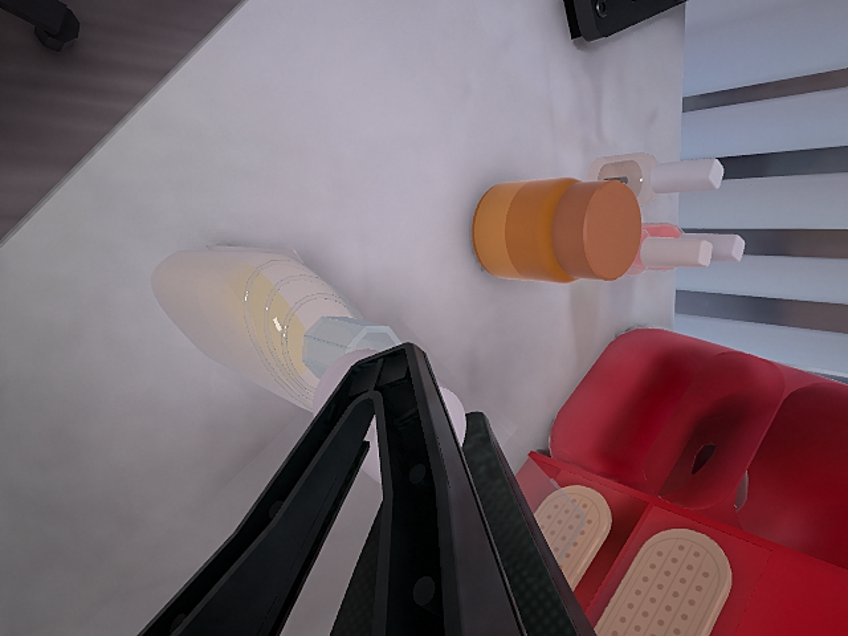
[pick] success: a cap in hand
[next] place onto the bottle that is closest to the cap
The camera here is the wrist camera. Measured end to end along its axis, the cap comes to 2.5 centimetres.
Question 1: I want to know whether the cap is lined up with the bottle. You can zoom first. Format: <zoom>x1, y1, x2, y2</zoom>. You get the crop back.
<zoom>200, 230, 450, 480</zoom>
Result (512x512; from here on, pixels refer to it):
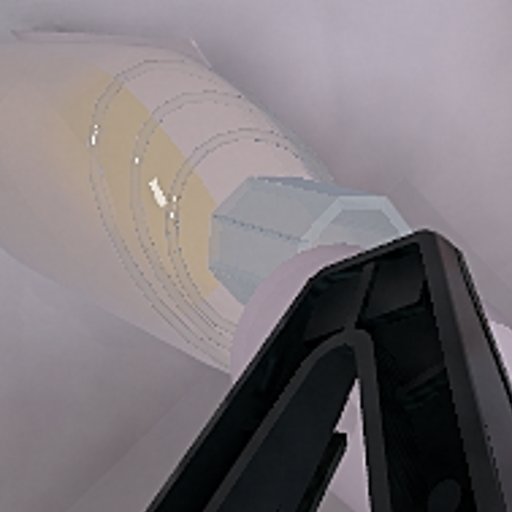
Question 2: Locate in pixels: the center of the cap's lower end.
(325, 344)
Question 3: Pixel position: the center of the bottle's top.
(357, 267)
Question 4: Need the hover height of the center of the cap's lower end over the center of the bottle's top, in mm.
7.1 mm
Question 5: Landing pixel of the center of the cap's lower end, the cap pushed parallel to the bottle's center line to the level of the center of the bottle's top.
(289, 329)
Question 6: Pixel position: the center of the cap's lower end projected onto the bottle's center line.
(395, 278)
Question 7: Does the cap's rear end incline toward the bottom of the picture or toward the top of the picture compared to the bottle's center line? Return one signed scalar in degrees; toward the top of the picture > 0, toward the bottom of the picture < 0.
-5
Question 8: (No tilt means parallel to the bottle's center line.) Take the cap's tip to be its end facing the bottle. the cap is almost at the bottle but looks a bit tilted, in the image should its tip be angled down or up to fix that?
its tip should be angled down.
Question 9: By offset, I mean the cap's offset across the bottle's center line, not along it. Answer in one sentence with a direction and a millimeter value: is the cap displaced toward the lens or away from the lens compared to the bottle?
It is displaced 5.5 mm toward the lens.
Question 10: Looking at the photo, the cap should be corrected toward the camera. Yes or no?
No
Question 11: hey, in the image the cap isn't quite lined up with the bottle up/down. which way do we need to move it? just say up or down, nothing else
up
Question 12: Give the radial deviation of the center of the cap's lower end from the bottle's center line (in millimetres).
10.3 mm
